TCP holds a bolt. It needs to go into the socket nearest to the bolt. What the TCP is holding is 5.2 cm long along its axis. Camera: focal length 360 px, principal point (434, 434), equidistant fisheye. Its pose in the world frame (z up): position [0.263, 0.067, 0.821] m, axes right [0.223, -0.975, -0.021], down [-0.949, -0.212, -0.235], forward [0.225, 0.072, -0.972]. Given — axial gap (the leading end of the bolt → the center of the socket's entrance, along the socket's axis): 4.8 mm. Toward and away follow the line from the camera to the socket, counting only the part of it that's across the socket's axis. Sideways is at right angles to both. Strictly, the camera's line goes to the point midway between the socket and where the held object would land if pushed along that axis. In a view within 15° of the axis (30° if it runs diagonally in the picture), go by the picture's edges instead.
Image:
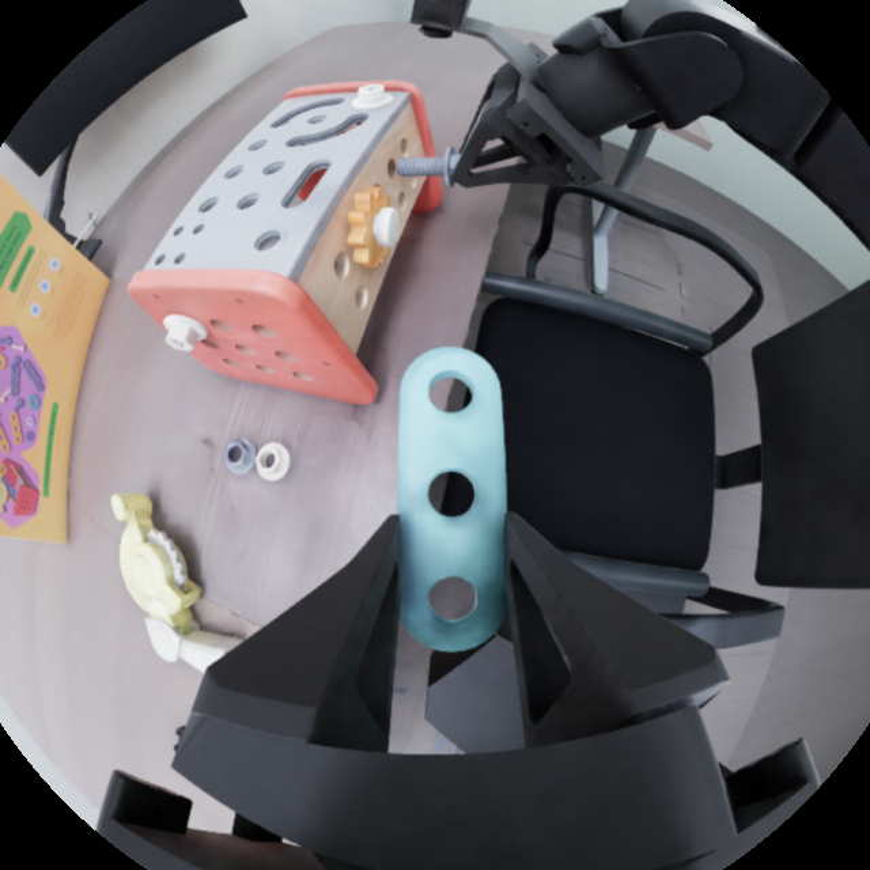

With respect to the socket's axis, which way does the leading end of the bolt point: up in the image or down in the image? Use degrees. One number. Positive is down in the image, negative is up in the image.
-1.6
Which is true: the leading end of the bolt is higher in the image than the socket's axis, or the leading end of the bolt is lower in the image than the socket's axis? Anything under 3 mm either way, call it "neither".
neither
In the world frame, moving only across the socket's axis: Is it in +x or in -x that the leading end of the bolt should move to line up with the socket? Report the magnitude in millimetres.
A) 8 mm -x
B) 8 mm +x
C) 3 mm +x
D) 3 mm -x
D
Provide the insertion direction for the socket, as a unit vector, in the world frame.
[0.00, 0.99, -0.16]
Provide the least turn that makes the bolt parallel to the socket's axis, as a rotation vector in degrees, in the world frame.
[-2, 0, -1]
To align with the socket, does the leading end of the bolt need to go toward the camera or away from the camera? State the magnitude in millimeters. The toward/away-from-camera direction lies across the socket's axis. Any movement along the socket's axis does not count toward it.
Can't tell exactly from this view: probably between 10 mm toward and 1 mm away. I'd look again from closer, or from another side.
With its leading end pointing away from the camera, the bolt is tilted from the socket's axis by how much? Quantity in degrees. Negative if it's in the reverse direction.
-1.9
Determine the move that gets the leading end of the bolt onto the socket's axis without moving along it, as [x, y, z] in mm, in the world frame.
[-3.4, 0.0, 0.3]
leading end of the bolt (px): (399, 166)
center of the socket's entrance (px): (392, 169)
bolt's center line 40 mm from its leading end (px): (450, 166)
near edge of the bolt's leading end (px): (395, 167)
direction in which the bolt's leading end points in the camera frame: [-0.97, -0.17, 0.18]
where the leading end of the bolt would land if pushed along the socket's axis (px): (393, 167)
